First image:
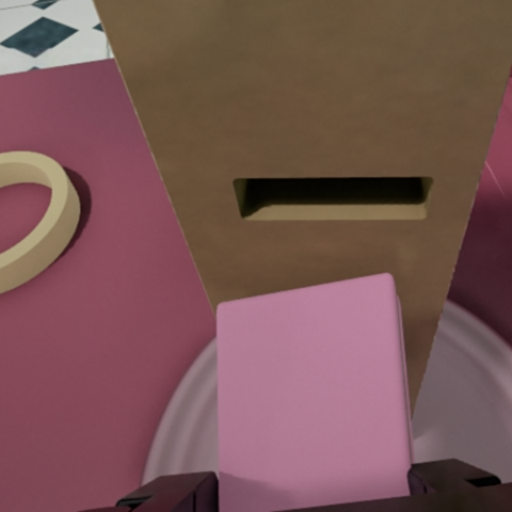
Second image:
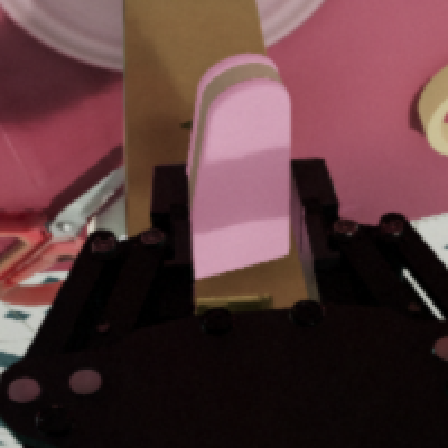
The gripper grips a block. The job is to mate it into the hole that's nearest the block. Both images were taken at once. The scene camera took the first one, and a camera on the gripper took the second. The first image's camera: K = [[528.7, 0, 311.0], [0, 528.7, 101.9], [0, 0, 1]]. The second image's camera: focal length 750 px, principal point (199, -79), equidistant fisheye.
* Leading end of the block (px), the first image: (308, 298)
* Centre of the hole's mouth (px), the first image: (332, 199)
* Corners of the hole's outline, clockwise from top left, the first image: (231, 178), (434, 176), (426, 219), (241, 220)
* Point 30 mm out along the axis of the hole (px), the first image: (334, 395)
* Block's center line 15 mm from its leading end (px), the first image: (313, 392)
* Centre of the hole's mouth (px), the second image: (216, 316)
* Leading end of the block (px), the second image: (231, 255)
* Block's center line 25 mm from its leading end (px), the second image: (236, 212)
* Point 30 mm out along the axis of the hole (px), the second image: (228, 268)
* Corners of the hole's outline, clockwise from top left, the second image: (156, 299), (272, 294), (277, 331), (158, 338)
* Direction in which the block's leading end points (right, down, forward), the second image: [-0.01, 0.78, 0.62]
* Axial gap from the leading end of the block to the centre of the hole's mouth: 10.5 mm
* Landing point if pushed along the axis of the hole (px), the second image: (227, 272)
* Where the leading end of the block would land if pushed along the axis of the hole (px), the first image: (310, 244)

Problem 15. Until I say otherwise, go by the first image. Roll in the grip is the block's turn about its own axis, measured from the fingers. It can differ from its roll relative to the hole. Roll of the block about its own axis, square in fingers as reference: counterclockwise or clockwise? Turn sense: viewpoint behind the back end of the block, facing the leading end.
Counterclockwise

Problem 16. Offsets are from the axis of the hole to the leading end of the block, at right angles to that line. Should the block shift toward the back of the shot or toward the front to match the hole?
Toward the front

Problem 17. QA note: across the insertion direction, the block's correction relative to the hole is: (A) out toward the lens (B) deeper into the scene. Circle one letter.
A

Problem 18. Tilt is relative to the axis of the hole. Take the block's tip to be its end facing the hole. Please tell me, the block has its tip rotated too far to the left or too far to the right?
Too far to the left.

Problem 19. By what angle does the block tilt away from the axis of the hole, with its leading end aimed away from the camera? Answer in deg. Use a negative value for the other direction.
+2

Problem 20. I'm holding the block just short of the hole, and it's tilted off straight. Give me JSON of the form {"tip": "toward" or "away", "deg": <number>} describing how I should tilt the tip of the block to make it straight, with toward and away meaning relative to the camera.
{"tip": "toward", "deg": 2}

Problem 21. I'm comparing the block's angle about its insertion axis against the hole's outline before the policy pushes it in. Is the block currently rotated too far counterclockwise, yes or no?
Yes.

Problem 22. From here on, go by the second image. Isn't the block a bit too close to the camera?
No

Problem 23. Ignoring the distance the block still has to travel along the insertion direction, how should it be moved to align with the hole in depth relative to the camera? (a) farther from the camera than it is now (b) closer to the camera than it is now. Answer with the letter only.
b

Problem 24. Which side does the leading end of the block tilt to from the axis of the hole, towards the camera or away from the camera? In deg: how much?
Away, 3 degrees

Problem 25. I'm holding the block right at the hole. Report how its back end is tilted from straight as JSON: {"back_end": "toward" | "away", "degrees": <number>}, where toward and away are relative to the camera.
{"back_end": "toward", "degrees": 3}
